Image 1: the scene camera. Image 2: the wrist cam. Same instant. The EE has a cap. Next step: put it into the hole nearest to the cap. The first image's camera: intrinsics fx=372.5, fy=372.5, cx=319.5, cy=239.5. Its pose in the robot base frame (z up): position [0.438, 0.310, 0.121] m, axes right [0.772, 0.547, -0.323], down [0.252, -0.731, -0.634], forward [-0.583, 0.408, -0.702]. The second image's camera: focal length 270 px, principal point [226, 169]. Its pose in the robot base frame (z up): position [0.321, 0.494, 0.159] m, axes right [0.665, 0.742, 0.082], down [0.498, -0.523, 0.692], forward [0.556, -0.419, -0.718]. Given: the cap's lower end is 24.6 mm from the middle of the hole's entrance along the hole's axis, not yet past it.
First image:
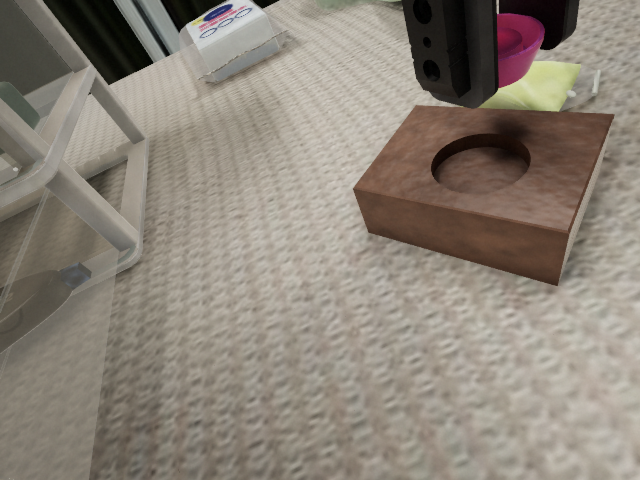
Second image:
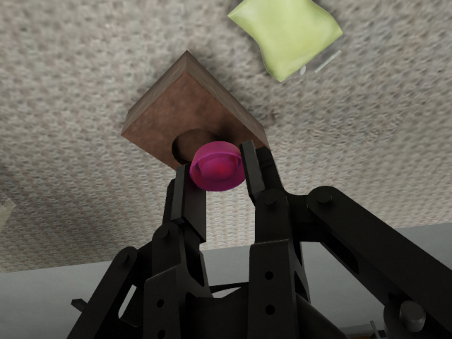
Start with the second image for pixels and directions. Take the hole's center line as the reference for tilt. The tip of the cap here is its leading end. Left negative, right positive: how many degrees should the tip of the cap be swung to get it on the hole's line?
2°
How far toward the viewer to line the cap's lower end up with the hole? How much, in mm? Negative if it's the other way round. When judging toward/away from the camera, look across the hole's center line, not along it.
-13.9
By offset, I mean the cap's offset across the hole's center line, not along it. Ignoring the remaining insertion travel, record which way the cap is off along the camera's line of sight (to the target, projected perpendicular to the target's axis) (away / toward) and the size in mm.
Toward, 13.9 mm
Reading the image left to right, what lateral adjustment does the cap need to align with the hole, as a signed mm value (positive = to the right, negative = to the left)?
-11.1 mm
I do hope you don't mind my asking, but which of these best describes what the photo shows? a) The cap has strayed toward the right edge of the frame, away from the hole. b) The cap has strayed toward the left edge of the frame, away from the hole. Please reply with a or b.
a
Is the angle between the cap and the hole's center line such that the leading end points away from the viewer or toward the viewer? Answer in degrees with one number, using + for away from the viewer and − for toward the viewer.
-3
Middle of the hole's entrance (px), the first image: [478, 161]
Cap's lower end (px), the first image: [487, 69]
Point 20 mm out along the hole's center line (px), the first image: [476, 112]
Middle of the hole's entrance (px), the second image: [198, 150]
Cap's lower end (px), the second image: [217, 158]
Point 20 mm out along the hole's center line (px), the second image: [198, 172]
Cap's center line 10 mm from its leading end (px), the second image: [219, 172]
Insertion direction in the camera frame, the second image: [-0.08, -0.69, 0.72]
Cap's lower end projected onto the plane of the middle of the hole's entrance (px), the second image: [215, 131]
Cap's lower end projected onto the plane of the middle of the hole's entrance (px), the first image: [488, 131]
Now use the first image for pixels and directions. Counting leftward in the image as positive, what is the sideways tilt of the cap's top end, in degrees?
-3°
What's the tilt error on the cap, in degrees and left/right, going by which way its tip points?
3° left
